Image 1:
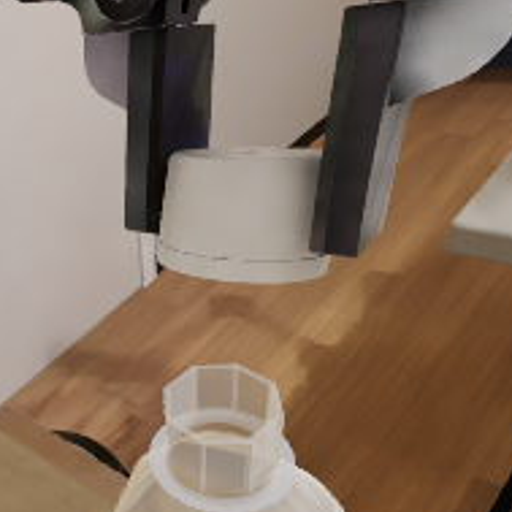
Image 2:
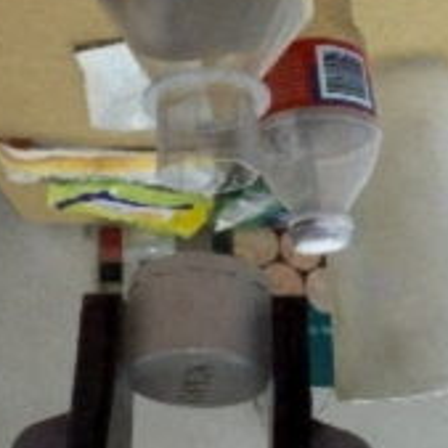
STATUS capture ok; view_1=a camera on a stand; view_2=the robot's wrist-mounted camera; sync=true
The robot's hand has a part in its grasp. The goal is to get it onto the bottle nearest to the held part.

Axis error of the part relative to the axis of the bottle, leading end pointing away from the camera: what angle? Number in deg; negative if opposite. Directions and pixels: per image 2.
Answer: +20
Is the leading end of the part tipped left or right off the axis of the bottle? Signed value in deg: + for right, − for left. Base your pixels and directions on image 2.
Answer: +4
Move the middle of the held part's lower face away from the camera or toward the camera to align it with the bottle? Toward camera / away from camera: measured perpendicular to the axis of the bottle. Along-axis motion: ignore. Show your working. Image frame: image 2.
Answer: Image 2: leading end at (201, 291), bottle at (208, 177)
Image 1: leading end at (238, 263), bottle at (221, 401)
Let g be the gap along the axis, d the offset away from image 2's camera, and s the offset to the right in image 2
s ≈ -2.2 mm
In image 2 it looks 24.2 mm out along the axis: 0.94 g + 0.34 d = 24.2
In image 1 it looks 27.8 mm out along the axis: 0.69 g - 0.65 d - 0.32 s = 27.8
Solving: g = 29.5 mm, d = -10.4 mm
Answer: away
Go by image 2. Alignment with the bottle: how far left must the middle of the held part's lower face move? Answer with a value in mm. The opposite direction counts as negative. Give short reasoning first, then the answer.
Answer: Leading end at (201, 291), bottle at (208, 177)
Gap along the axis ≈ 29.6 mm
Pushed straight on, it lands at (198, 161)
Its miss has a component of 9.6 px left
Scale that way ≈ 4.28 px/mm
Offset = 9.6 / 4.28 = 2.2 mm
Answer: -2.2
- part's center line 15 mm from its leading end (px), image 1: (249, 185)
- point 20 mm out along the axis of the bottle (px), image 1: (222, 332)
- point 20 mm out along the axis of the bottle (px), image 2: (210, 258)
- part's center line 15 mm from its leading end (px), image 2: (197, 356)
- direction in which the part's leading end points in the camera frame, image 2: [0.04, -0.73, 0.68]
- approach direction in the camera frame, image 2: [-0.03, -0.92, 0.38]
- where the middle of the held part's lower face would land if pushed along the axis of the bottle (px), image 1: (233, 370)
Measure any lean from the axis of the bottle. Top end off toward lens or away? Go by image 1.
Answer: away
